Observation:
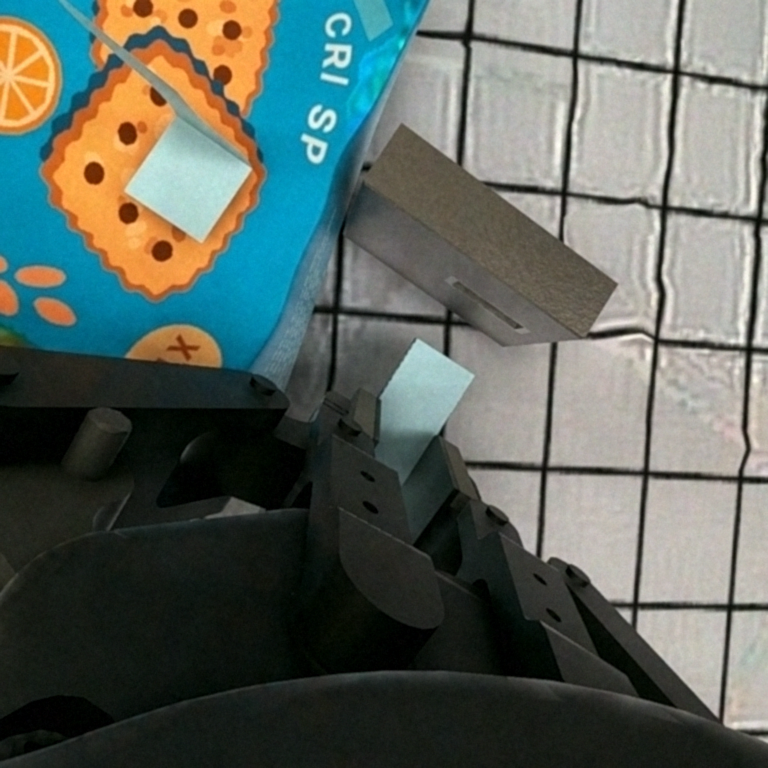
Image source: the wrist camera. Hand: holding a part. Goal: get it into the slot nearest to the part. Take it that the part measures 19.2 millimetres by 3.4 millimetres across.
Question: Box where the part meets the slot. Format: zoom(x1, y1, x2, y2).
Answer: zoom(310, 260, 580, 530)
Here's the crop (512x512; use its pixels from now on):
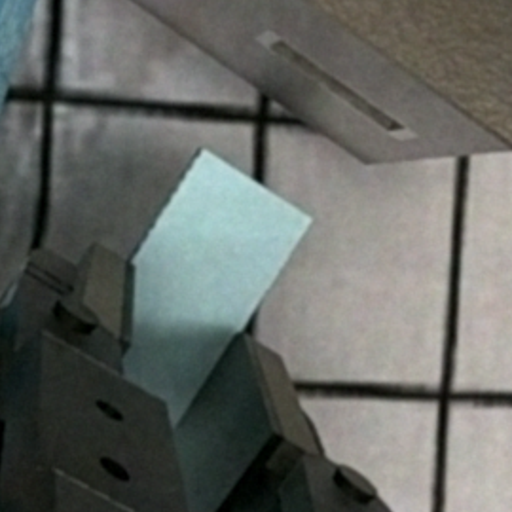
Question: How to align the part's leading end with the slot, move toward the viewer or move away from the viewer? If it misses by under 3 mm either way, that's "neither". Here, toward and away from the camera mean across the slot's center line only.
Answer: Away
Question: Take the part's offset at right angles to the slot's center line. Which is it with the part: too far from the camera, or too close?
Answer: Too close to the camera, 5.3 mm.
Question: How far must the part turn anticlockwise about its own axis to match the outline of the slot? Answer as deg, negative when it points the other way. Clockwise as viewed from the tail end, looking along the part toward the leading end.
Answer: 0.9
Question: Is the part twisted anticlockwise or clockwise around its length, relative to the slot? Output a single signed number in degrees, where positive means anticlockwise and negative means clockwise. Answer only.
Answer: -0.9
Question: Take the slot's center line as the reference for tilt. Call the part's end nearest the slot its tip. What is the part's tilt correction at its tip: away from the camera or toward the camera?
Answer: The tip needs 5.9° away from the camera.
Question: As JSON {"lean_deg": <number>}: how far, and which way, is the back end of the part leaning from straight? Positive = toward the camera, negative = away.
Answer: {"lean_deg": -5.9}
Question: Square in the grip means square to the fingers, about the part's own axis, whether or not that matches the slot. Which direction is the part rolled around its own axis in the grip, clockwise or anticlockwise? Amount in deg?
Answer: Clockwise, 1.6°
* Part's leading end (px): (256, 183)
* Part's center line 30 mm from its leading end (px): (144, 358)
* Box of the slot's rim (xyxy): [267, 39, 406, 131]
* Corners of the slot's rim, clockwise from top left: (267, 46), (280, 39), (406, 128), (388, 131)
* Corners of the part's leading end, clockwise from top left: (198, 147), (203, 148), (313, 219), (307, 217)
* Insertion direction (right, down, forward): [0.54, -0.84, 0.06]
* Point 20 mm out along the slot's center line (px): (264, 199)
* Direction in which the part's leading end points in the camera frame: [0.53, -0.84, -0.04]
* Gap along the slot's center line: 19.5 mm
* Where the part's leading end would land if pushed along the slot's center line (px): (328, 70)
